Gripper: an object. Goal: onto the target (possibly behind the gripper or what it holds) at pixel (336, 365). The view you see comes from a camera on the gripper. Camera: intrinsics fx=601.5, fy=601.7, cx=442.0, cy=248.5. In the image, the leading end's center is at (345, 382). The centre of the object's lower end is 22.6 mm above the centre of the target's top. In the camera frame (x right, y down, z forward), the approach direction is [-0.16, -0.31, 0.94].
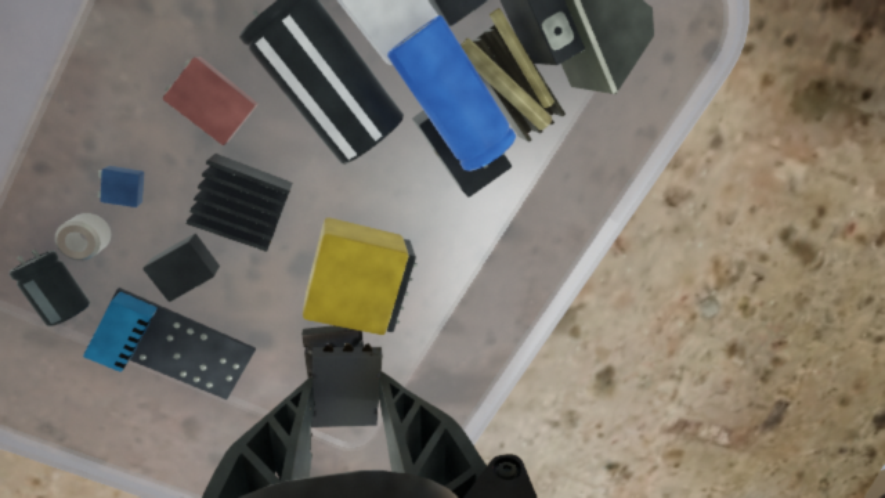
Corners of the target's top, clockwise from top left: (301, 334), (362, 327), (369, 395), (310, 403)
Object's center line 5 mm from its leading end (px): (346, 393)
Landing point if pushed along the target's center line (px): (345, 347)

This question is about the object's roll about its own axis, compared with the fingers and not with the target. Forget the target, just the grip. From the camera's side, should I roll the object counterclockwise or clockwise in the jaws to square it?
counterclockwise

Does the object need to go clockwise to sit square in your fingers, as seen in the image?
No
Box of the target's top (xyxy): [301, 327, 369, 403]
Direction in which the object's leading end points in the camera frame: [-0.16, -0.43, 0.89]

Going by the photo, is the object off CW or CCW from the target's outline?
It's off 7.9° CW.

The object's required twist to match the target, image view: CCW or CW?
CCW

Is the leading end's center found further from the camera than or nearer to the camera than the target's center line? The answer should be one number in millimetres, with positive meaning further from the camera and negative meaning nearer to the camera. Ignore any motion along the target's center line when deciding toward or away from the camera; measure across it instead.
-6.9

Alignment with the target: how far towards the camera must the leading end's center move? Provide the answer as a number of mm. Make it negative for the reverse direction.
-6.9
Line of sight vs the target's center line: 28.9°

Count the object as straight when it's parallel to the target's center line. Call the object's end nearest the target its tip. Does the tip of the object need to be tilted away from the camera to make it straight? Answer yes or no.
yes

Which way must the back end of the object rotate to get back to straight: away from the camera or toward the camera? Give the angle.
Toward the camera, 7.3°

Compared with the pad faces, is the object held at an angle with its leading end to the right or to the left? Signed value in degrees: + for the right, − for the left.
-0.1

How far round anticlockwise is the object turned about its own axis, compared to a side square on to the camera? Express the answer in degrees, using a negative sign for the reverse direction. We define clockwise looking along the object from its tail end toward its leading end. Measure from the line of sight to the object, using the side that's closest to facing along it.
-3.9
